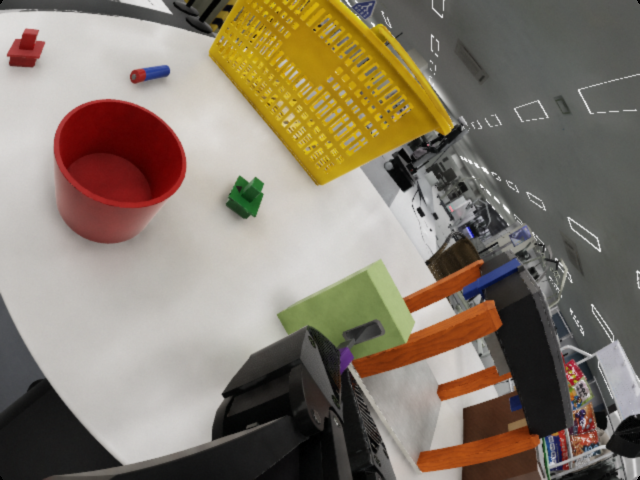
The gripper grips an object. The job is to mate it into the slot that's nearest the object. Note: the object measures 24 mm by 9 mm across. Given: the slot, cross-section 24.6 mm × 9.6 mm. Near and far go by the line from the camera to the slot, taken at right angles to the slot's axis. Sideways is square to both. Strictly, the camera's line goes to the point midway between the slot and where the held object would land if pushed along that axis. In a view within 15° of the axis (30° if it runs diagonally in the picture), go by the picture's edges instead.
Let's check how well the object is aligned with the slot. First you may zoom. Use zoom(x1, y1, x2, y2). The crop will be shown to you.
zoom(300, 270, 400, 370)
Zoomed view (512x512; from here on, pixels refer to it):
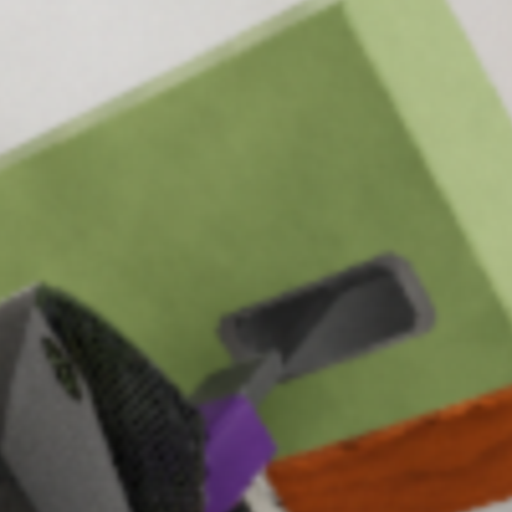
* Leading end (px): (258, 360)
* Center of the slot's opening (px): (323, 324)
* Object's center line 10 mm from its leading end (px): (222, 402)
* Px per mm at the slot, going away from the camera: 6.6
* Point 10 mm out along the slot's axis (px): (293, 362)
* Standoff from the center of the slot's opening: 2 mm
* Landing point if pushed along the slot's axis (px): (265, 351)
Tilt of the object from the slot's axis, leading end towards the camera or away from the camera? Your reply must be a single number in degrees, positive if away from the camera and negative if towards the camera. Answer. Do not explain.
-5
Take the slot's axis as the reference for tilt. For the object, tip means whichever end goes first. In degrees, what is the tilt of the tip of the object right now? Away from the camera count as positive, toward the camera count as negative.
-5°
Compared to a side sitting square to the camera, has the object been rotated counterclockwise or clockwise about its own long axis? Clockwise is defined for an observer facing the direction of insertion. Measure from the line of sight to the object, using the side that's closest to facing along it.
Clockwise
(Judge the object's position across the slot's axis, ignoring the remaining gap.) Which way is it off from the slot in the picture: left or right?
Left
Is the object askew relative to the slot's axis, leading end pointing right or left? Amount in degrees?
0°
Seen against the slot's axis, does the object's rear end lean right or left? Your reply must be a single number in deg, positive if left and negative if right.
0
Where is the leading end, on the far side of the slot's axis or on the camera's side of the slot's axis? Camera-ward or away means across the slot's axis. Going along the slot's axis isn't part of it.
Far side
